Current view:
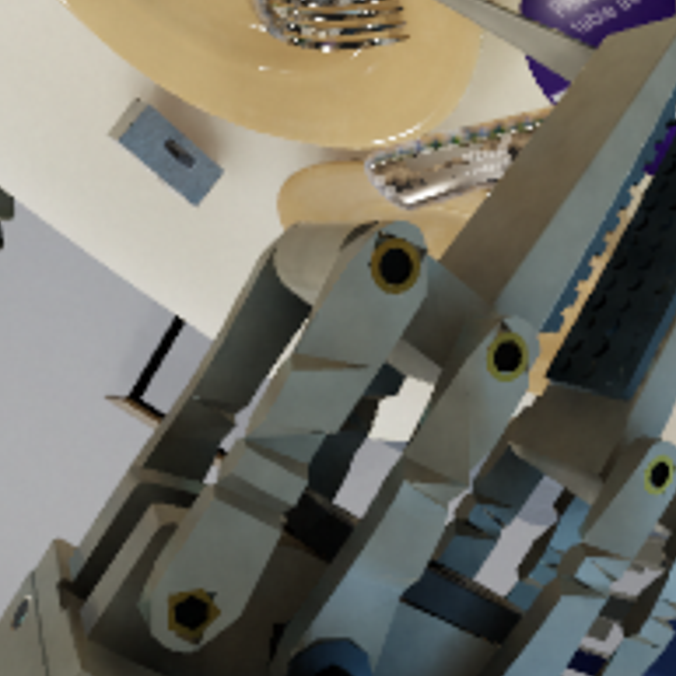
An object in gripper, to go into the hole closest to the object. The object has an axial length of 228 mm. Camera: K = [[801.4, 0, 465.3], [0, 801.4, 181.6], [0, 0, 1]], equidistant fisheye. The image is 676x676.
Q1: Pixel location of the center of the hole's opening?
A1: (179, 153)

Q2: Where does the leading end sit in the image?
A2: (378, 185)

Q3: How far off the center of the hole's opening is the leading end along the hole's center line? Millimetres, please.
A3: Can't tell exactly when looking along the axis: probably 213 to 257 mm. A look from the side would settle it.

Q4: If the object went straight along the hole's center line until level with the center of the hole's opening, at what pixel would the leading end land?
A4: (177, 131)

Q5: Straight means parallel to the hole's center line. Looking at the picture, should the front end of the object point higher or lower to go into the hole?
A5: higher

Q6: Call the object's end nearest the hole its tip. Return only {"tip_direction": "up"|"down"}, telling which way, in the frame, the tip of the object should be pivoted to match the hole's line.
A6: {"tip_direction": "up"}

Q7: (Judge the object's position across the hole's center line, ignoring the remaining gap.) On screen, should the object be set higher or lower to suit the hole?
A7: lower

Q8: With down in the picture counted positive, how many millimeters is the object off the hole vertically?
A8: -11.6 mm
